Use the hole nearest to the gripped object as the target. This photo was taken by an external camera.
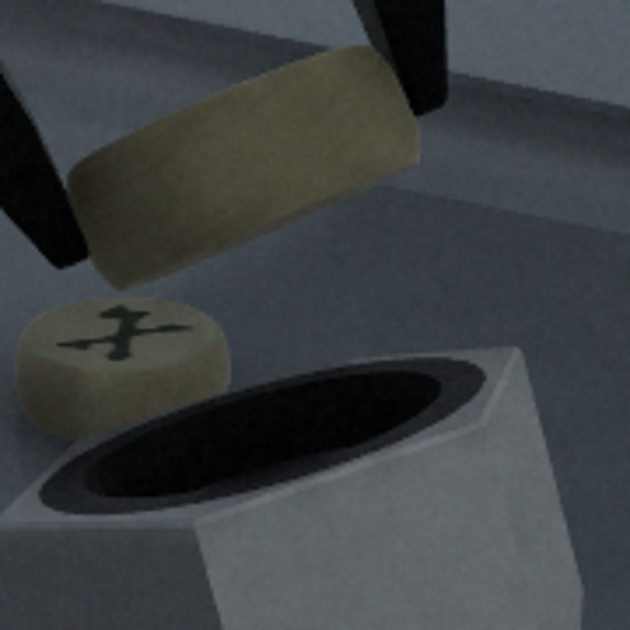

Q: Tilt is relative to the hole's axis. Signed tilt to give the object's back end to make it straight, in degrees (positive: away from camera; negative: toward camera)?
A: -10.0°
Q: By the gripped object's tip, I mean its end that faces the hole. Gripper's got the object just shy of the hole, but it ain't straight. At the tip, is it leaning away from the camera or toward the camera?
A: Toward
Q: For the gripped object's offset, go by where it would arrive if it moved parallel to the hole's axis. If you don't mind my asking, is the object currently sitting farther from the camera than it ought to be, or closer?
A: farther
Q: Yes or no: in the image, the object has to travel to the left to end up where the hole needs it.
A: Yes
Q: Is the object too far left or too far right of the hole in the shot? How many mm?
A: Right, 6.2 mm
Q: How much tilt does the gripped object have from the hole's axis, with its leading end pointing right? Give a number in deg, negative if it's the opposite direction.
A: 8.0
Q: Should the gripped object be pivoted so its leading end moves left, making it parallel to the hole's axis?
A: yes
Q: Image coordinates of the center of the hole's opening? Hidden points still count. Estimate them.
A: (262, 431)
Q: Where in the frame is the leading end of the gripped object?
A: (269, 227)
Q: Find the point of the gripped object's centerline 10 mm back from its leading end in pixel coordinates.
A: (231, 138)
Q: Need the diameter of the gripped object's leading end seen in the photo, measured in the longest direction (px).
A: 341
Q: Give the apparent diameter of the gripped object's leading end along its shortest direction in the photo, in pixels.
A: 11
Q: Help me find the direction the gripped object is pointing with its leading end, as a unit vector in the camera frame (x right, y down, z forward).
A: [0.40, 0.92, -0.02]
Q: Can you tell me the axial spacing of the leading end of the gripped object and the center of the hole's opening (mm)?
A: 19.8
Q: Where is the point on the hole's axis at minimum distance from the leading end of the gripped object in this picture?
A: (211, 247)
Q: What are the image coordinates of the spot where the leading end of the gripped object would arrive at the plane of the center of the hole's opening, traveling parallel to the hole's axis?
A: (318, 410)
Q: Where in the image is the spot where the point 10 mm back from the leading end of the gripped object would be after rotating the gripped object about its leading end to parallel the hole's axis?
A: (244, 134)
